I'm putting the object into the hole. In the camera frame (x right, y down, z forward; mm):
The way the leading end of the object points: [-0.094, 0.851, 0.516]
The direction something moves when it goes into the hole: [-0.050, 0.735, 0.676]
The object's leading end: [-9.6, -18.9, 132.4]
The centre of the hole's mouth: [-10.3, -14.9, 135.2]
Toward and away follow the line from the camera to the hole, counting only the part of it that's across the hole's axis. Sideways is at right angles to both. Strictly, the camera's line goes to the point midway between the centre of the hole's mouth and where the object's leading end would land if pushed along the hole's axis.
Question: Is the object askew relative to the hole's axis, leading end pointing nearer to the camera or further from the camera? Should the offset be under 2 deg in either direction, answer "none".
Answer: Nearer
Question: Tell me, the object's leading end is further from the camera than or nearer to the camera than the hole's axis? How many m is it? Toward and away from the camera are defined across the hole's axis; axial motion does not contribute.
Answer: 0.0006 m further
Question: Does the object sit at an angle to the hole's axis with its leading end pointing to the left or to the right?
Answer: Left
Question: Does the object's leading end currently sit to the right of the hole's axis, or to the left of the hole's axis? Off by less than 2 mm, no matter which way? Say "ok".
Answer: ok
